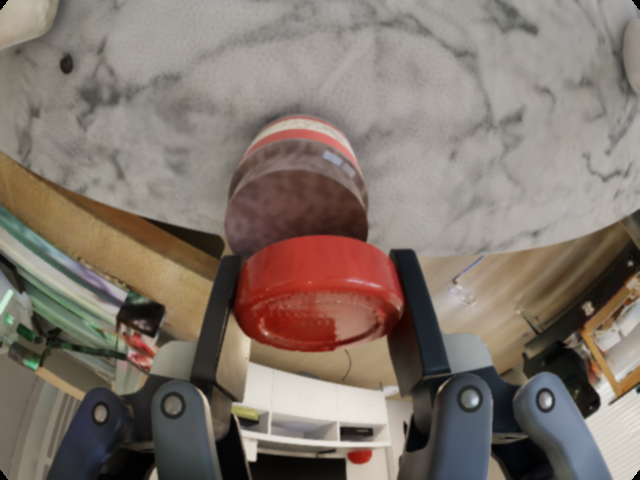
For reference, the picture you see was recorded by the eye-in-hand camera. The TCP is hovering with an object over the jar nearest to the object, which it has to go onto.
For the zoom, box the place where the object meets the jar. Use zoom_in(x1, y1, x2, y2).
zoom_in(150, 110, 430, 390)
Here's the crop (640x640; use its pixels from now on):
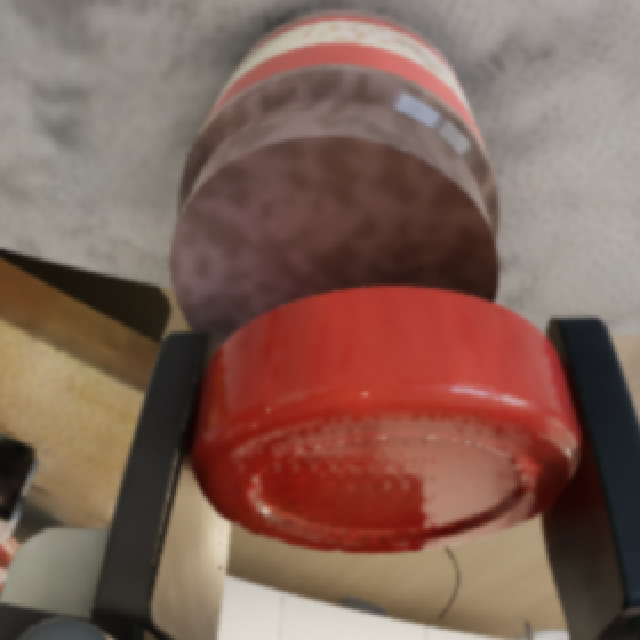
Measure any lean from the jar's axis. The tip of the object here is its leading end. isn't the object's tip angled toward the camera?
yes
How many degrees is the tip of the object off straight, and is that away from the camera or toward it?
10°, toward the camera
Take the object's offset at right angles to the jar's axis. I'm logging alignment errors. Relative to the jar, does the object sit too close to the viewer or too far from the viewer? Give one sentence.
It sits too far from the viewer.
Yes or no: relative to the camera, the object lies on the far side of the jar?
Yes
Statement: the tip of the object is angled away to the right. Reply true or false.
false
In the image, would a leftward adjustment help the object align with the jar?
Yes
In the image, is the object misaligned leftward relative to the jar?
No
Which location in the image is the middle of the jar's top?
(332, 289)
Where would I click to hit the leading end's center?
(383, 403)
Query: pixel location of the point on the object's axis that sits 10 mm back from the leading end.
(387, 478)
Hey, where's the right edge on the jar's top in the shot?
(499, 293)
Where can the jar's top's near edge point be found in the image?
(332, 133)
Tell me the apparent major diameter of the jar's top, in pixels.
330 px
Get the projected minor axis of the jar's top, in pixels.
263 px
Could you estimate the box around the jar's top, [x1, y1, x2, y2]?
[169, 137, 499, 399]
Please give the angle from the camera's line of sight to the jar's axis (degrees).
39°
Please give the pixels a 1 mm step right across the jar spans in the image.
8.4
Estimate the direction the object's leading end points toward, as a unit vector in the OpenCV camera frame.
[-0.04, -0.76, 0.65]
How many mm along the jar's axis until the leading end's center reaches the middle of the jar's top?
7.7 mm
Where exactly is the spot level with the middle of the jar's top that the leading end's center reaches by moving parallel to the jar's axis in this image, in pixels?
(382, 359)
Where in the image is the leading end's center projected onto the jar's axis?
(329, 333)
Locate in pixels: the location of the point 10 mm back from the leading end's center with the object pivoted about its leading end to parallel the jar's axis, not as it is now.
(385, 470)
